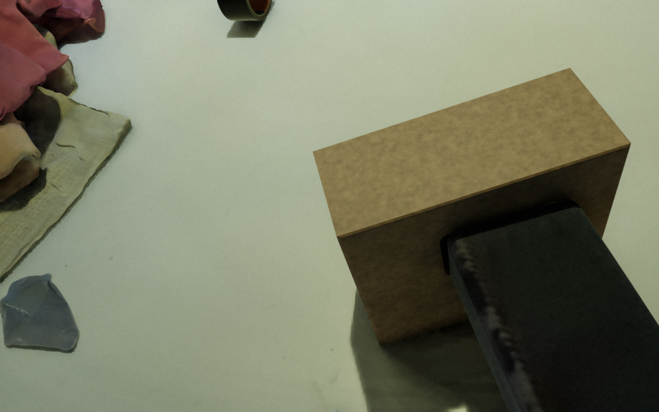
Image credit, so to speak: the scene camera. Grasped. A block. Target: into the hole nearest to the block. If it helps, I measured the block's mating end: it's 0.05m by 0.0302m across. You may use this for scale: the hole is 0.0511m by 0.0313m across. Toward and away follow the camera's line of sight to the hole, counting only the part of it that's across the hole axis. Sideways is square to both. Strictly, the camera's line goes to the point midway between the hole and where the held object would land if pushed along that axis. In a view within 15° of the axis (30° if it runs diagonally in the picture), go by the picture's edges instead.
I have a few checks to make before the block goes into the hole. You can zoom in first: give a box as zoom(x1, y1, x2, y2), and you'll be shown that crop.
zoom(309, 62, 659, 412)
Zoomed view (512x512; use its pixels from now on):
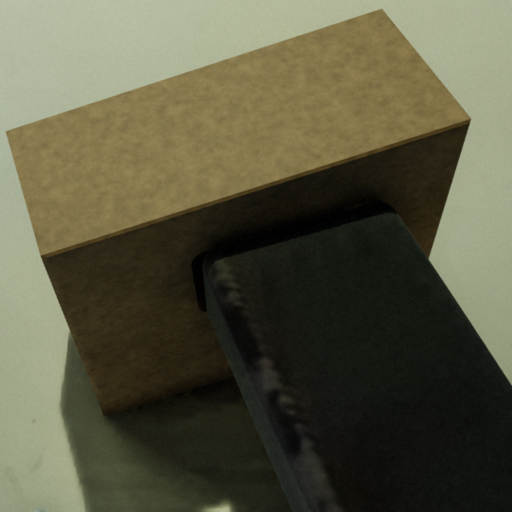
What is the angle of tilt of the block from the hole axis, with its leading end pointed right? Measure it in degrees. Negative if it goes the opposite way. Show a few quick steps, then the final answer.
Leading end at [289, 250]
50 mm back along its center line: [385, 429]
If it were straight, that would be at [383, 429]
The difference has a component of 1.6 px right
At about 4.73 px/mm, that's 1.6 / 4.73 = 0.3 mm
Its rear end leans asin(0.3 / 50) = 0° that way
Answer: 0
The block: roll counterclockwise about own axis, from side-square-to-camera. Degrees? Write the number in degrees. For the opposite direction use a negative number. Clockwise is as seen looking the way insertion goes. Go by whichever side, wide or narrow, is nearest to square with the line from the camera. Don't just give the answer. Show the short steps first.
Across its leading end, its midline runs from [203, 277] to [375, 223]
Square to the camera, that would run from [207, 289] to [375, 209]
So it's rolled about 17° clockwise
Answer: -17
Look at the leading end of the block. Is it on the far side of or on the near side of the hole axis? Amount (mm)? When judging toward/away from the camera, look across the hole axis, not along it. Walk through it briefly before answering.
Leading end at [289, 250], hole at [287, 258]
Gap along the axis ≈ 0.1 mm
Pushed straight in, it lands at [289, 250]
Its miss has a component of 6.6 px to the near side
Scale that way ≈ 1.91 px/mm
Offset = 6.6 / 1.91 = 3.5 mm
Answer: near side, 3.5 mm
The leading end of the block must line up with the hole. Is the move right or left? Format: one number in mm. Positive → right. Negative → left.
-1.2
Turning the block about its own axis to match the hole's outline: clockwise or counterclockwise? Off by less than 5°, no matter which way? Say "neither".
neither
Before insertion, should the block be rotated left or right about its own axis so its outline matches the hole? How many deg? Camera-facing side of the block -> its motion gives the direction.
left, 1°
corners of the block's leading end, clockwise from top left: [201, 248], [383, 191], [368, 252], [204, 303]
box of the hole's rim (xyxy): [190, 192, 389, 316]
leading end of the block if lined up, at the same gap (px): [288, 258]
